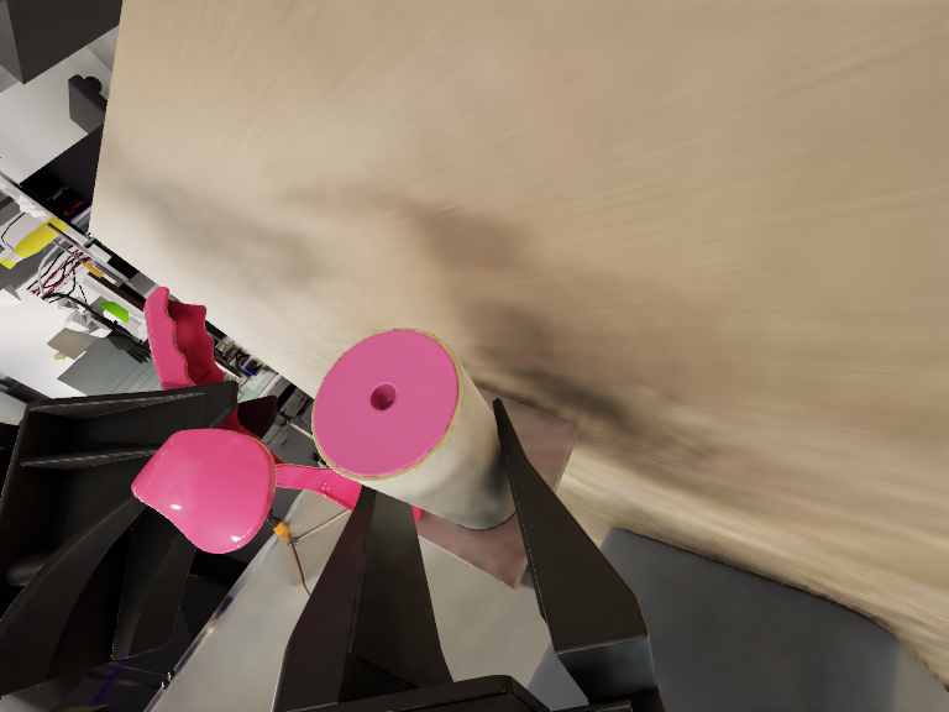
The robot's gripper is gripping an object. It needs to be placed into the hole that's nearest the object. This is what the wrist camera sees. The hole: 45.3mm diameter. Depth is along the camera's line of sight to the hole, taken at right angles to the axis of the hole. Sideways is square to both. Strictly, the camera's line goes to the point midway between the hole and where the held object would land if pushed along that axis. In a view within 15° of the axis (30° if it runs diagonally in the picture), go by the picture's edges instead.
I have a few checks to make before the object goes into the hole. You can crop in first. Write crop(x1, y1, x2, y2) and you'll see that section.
crop(330, 300, 610, 580)
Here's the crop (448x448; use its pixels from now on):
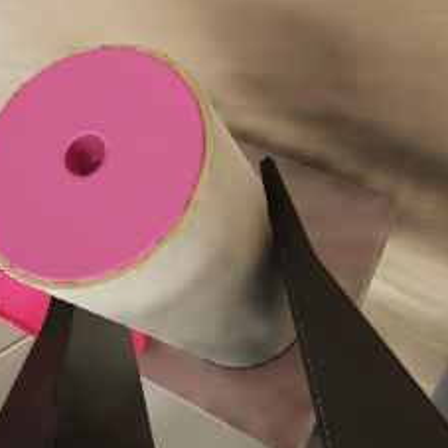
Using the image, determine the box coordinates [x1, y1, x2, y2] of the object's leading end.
[169, 214, 314, 367]
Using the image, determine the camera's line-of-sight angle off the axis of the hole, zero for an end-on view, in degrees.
16 degrees
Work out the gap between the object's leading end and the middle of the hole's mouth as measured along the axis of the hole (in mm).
24 mm
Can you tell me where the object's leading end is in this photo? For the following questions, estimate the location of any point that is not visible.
[240, 286]
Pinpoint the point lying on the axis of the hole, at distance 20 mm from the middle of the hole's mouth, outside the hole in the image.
[230, 277]
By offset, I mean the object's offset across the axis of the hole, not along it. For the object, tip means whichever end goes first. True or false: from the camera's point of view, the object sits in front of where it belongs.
True
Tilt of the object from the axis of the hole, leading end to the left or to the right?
right
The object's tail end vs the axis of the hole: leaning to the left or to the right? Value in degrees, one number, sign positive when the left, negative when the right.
6
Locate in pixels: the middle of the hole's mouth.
[240, 293]
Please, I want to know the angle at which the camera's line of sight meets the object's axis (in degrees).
19 degrees
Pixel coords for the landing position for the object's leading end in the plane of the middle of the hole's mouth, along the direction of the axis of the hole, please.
[251, 305]
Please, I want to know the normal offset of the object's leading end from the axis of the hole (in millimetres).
5 mm
